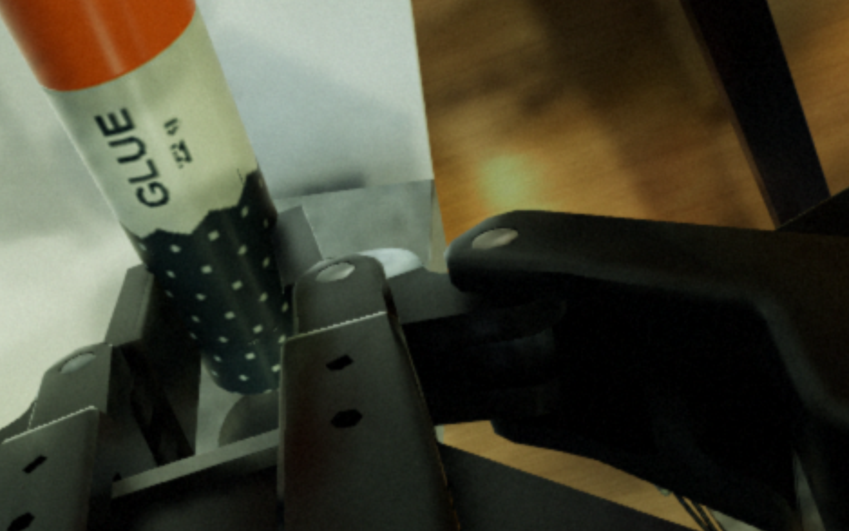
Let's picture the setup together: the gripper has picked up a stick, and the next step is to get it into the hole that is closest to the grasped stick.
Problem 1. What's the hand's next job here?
Move the stick 4 mm left and 5 mm closer to the camera. Then push it straight in.
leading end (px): (261, 345)
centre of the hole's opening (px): (283, 432)
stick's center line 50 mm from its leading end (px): (168, 159)
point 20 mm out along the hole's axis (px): (257, 381)
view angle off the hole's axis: 36°
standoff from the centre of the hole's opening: 24 mm
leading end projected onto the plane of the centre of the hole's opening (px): (292, 410)
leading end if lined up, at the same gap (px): (250, 369)
